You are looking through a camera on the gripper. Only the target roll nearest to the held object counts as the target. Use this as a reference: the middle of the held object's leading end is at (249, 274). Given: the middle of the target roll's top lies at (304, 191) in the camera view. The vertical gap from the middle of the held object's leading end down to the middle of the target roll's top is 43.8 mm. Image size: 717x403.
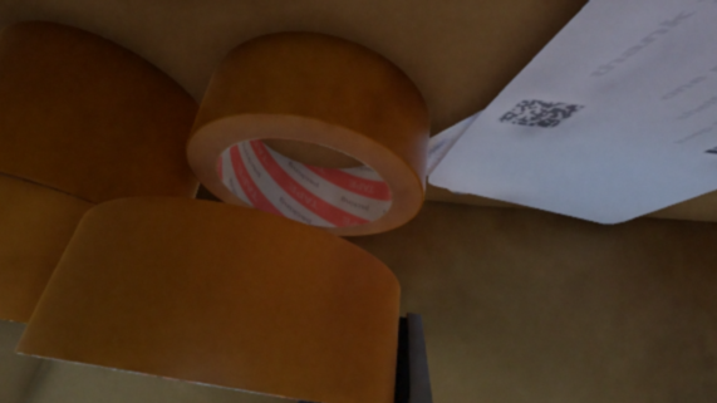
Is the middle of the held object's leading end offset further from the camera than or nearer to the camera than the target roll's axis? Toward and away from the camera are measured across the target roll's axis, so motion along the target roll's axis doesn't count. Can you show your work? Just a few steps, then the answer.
Leading end at (249, 274), target roll at (304, 191)
Gap along the axis ≈ 43.8 mm
Pushed straight on, it lands at (277, 166)
Its miss has a component of 18.3 px nearer to the camera
Scale that way ≈ 1.14 px/mm
Offset = 18.3 / 1.14 = 16.1 mm
So: nearer
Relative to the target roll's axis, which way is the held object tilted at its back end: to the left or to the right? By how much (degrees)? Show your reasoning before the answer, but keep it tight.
Leading end at (249, 274)
30 mm back along its center line: (225, 367)
If it were straight, that would be at (224, 367)
The difference has a component of 0.9 px to the right
At about 3.3 px/mm, that's 0.9 / 3.3 = 0.3 mm
Its back end leans asin(0.3 / 30) = 1° that way, so its leading end points to the left
So: right, 1°
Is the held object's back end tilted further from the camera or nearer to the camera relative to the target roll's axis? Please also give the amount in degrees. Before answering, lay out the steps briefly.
If it were straight, the held object would be seen about 78° from end-on
It's seen about 74° from end-on
Its back end leans 78 - 74 = 4° nearer to the camera, so its leading end points further from the camera
So: nearer, 4°
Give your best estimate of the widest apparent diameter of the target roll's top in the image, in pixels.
245 px
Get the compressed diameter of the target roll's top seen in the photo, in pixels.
113 px
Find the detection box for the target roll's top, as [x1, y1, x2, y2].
[185, 112, 423, 236]
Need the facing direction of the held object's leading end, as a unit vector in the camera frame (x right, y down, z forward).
[0.15, -0.88, 0.44]
